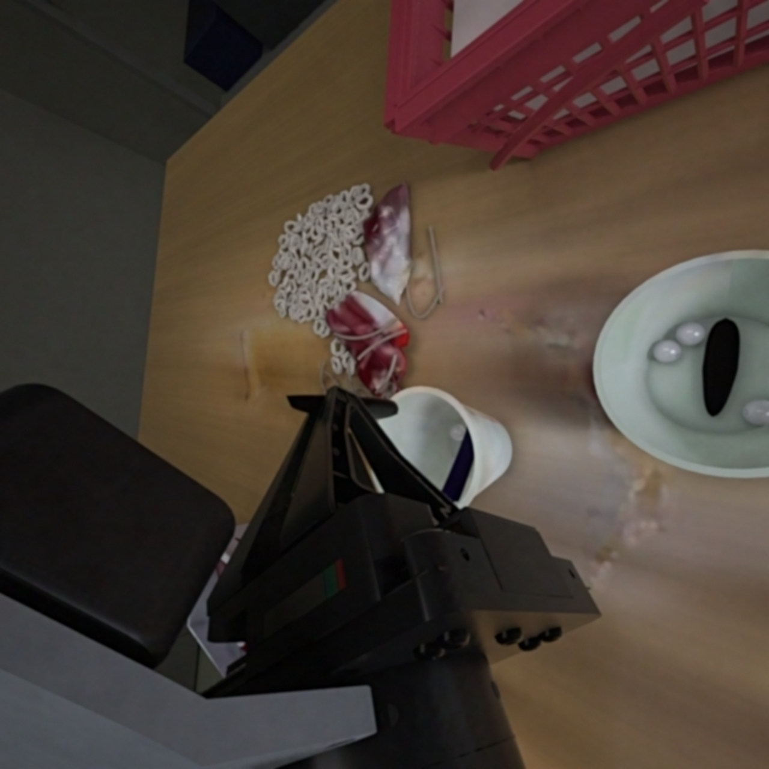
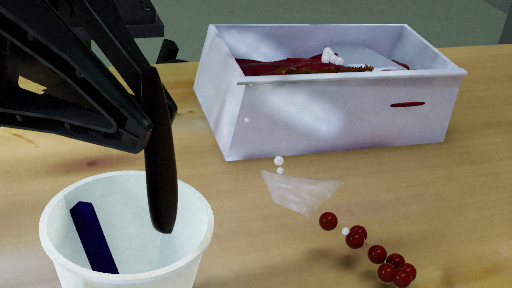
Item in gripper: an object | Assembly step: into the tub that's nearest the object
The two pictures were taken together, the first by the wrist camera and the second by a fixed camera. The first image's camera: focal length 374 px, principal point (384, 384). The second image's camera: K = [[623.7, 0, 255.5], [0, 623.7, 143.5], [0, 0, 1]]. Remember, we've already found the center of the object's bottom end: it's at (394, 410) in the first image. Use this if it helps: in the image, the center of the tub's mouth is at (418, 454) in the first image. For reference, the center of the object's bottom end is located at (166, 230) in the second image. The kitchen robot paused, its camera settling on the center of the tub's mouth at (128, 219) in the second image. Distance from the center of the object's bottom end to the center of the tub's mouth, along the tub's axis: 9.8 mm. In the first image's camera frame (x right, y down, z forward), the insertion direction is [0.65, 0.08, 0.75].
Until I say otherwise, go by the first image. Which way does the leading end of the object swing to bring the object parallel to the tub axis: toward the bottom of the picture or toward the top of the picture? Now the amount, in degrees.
0°
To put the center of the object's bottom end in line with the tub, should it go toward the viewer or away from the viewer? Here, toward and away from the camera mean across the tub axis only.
toward
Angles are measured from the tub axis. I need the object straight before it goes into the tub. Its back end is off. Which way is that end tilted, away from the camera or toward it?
Toward the camera.
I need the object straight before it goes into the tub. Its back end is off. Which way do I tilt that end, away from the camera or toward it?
Away from the camera.
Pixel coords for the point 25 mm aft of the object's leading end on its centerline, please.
(366, 408)
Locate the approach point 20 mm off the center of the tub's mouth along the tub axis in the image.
(395, 456)
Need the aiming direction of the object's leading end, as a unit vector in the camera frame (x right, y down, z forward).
[0.58, 0.09, 0.81]
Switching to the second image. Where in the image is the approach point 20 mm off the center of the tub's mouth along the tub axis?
(128, 181)
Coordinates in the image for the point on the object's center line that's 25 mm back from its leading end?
(161, 182)
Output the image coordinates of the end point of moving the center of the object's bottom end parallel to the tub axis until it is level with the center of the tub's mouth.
(165, 249)
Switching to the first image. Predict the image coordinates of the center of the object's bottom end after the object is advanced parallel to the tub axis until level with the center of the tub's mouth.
(405, 410)
